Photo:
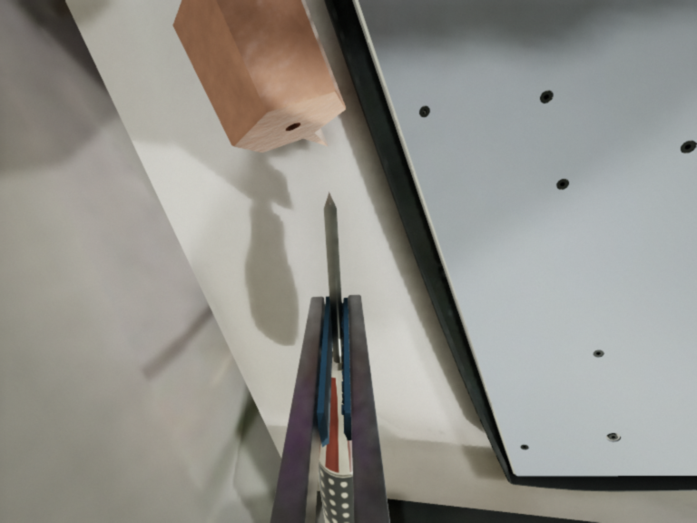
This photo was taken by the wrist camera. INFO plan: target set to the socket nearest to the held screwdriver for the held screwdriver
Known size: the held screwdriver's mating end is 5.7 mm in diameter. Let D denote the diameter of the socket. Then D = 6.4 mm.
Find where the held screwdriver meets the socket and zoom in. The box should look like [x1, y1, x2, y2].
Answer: [230, 100, 440, 310]
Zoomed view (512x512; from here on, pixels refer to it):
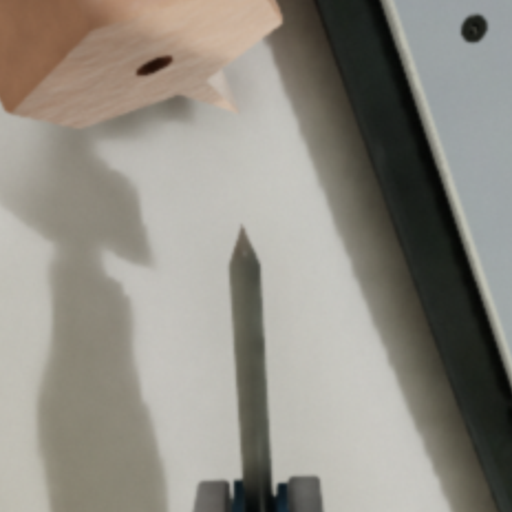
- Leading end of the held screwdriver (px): (242, 223)
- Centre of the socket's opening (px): (154, 66)
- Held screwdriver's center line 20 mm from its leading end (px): (248, 339)
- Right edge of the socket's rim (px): (173, 57)
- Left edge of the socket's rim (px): (135, 74)
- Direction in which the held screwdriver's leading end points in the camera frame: [-0.04, -0.97, -0.23]
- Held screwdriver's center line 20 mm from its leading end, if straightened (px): (287, 330)
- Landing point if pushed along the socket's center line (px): (173, 62)

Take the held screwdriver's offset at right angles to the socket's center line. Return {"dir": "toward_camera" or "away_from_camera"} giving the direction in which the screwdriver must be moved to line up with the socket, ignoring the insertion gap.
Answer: {"dir": "toward_camera"}

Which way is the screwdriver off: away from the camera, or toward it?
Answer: away

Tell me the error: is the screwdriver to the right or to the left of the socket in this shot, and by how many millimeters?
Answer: To the right, 3.1 millimeters

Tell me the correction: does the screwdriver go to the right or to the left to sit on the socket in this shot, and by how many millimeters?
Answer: To the left, 3.1 millimeters

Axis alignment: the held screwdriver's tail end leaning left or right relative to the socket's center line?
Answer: Left
